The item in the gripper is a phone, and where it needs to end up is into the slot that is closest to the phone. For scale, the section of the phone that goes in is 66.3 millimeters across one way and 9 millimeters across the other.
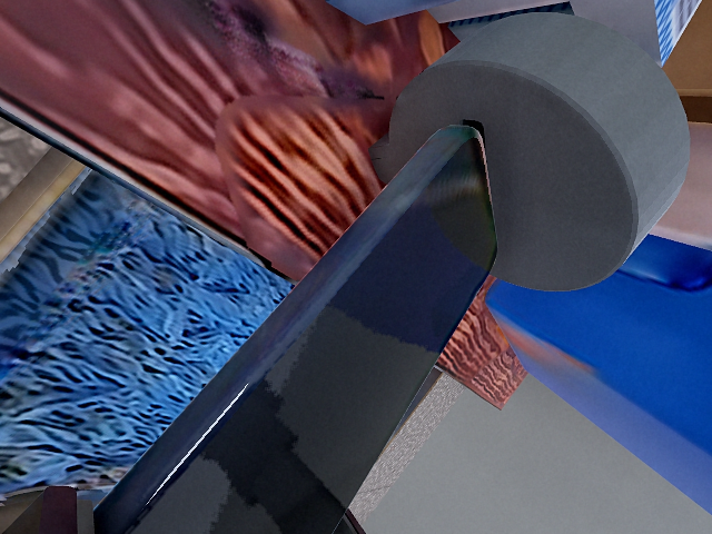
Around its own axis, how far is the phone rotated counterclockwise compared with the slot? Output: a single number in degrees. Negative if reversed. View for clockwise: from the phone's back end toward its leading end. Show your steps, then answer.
Across its leading end, its midline runs from [469, 194] to [493, 199]
Matched to the slot, that would run from [469, 195] to [493, 199]
So it's rolled about 1° clockwise
So: -1
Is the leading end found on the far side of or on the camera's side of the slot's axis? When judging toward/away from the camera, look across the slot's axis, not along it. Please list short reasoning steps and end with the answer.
Leading end at [481, 197], slot at [479, 198]
Gap along the axis ≈ 14.0 mm
Pushed straight in, it lands at [507, 172]
Its miss has a component of 38.4 px towards the camera
Scale that way ≈ 1.85 px/mm
Offset = 38.4 / 1.85 = 20.8 mm
So: camera's side
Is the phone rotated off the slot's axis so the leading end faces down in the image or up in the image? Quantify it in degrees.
10° up
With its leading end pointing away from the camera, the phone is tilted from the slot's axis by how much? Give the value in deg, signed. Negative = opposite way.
1
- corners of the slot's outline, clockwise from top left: [457, 118], [483, 121], [494, 256], [476, 248]
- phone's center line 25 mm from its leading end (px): [441, 254]
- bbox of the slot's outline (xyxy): [457, 118, 494, 256]
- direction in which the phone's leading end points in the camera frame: [0.59, -0.77, 0.24]
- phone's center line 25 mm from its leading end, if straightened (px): [430, 245]
